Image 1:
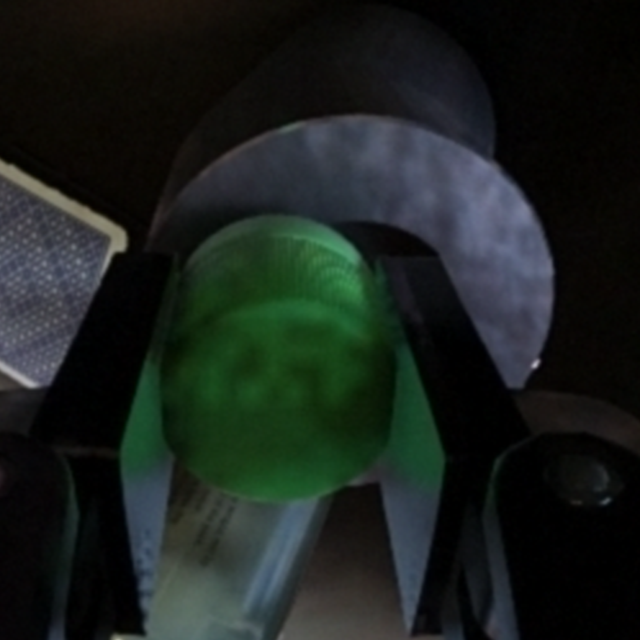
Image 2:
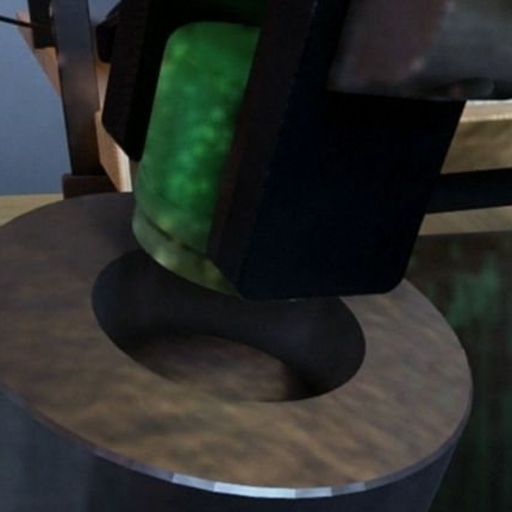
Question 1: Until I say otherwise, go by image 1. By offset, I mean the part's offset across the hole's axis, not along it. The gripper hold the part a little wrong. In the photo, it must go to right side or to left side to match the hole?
Right side
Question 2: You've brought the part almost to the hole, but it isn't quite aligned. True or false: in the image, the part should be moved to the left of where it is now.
False
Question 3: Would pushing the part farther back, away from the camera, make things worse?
No
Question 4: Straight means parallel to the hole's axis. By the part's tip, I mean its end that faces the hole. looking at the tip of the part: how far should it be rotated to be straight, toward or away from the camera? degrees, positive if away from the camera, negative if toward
-2°
